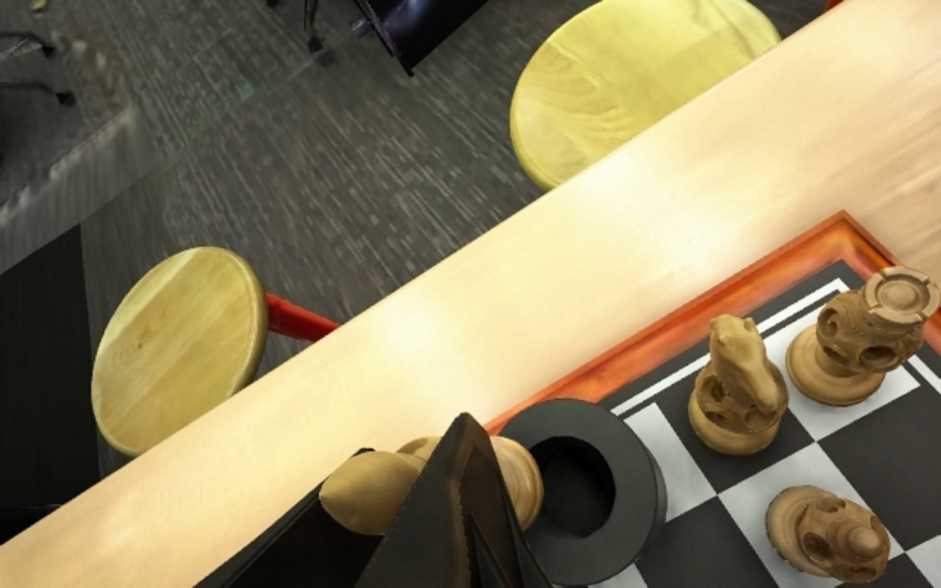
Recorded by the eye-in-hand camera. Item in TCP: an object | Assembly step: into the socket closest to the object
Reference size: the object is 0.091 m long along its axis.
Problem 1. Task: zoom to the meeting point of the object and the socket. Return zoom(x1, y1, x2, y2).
zoom(190, 118, 660, 588)
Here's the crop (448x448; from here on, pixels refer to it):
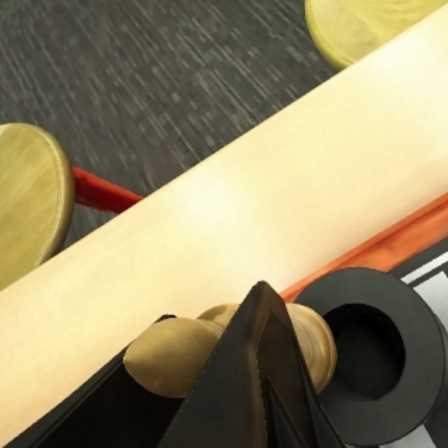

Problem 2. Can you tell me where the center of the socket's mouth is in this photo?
(356, 351)

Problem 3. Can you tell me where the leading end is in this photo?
(291, 351)

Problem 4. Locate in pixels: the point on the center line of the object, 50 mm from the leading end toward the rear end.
(225, 358)

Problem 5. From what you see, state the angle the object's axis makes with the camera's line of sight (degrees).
18°

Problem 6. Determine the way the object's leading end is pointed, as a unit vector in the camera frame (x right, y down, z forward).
[0.35, 0.29, 0.89]

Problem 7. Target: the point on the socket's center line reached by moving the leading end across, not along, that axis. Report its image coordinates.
(347, 349)

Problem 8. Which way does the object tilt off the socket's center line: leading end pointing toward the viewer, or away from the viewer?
away

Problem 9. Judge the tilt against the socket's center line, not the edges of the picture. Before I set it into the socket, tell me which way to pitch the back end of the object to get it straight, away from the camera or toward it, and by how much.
Away from the camera by 2°

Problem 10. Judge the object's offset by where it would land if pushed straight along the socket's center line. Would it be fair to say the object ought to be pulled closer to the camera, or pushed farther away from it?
pulled

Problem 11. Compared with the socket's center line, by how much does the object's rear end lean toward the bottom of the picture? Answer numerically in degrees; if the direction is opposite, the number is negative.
4

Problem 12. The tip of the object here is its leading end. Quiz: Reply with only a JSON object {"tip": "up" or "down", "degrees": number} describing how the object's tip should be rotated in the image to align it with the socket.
{"tip": "down", "degrees": 4}
